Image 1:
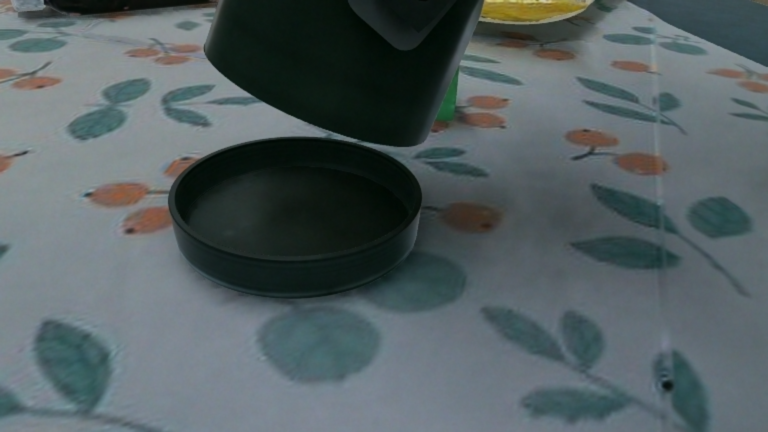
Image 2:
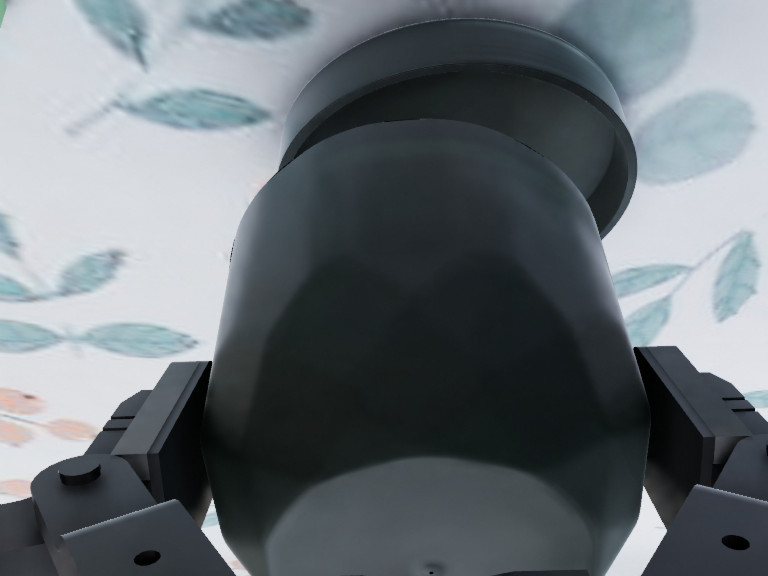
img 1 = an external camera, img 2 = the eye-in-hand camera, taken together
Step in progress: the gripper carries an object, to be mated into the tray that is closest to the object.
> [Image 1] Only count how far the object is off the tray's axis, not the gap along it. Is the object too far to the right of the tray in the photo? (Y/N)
Y
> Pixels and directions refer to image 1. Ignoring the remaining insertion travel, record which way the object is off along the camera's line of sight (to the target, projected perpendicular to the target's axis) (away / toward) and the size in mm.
Away, 11.3 mm
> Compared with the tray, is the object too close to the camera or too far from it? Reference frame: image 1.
Too far
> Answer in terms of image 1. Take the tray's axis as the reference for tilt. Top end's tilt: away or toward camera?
away
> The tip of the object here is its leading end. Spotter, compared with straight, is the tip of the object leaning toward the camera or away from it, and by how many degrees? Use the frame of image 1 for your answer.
Toward the camera, 3°
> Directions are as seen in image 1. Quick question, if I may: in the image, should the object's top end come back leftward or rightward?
It should come back 21° leftward.
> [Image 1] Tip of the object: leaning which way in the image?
Left
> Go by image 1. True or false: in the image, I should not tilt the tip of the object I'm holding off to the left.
True
